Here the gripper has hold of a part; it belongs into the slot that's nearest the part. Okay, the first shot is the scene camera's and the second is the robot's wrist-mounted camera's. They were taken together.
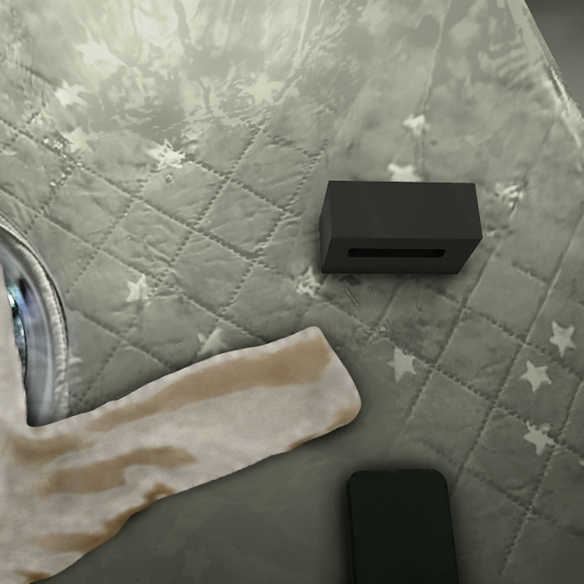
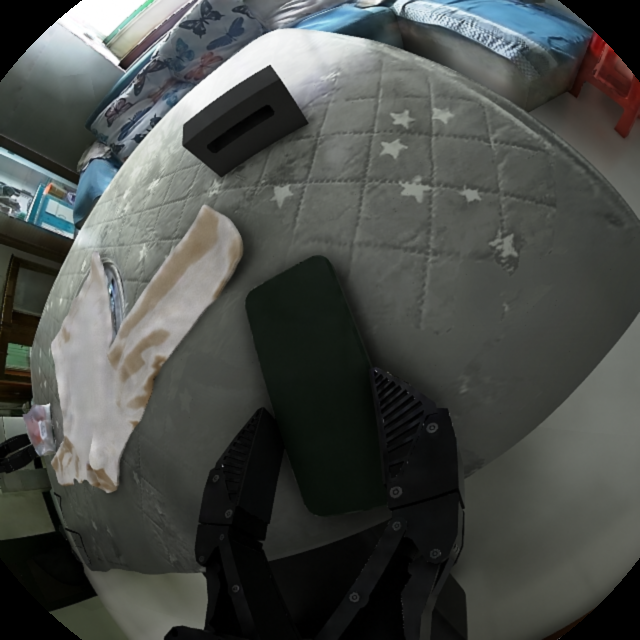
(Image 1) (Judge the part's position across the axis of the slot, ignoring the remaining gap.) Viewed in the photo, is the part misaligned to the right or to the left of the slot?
Left

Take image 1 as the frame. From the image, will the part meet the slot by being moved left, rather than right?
No

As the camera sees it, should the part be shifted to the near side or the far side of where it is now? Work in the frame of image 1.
the near side

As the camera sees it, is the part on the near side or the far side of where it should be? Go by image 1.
the far side

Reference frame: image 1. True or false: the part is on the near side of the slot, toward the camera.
False
